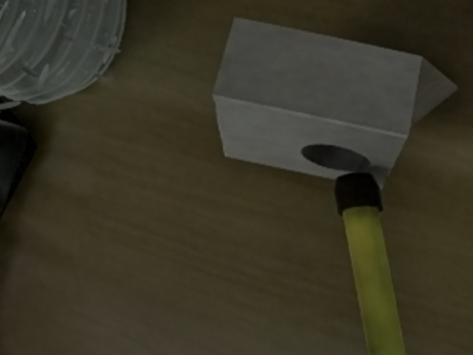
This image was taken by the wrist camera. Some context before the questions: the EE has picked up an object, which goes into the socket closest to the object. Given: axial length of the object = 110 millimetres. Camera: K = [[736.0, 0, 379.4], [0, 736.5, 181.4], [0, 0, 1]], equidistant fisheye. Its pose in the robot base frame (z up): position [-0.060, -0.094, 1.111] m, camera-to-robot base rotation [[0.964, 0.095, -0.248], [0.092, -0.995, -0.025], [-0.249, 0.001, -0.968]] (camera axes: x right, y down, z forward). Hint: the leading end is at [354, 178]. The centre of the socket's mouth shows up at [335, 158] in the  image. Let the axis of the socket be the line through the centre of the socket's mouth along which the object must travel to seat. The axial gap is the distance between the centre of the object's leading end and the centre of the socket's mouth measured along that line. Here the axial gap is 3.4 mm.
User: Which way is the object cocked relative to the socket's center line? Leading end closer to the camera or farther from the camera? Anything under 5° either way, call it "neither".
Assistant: neither
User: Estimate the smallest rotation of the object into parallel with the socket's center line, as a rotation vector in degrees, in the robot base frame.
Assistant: [-5, -5, -14]
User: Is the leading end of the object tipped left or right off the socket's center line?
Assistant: Left
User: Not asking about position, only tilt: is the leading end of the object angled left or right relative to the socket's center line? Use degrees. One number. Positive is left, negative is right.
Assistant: +16
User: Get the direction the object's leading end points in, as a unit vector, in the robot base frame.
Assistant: [-0.25, 0.94, -0.24]
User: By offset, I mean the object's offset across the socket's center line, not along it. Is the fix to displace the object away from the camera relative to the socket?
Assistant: No
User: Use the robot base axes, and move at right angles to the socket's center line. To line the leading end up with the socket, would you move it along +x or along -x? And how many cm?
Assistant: -x, 0.48 cm
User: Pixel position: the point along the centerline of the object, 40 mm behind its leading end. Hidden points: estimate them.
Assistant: [369, 337]
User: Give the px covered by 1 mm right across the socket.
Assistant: 4.0
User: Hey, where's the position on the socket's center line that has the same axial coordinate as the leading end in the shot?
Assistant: [332, 170]
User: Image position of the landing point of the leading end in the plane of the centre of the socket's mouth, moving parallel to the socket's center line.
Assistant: [357, 165]
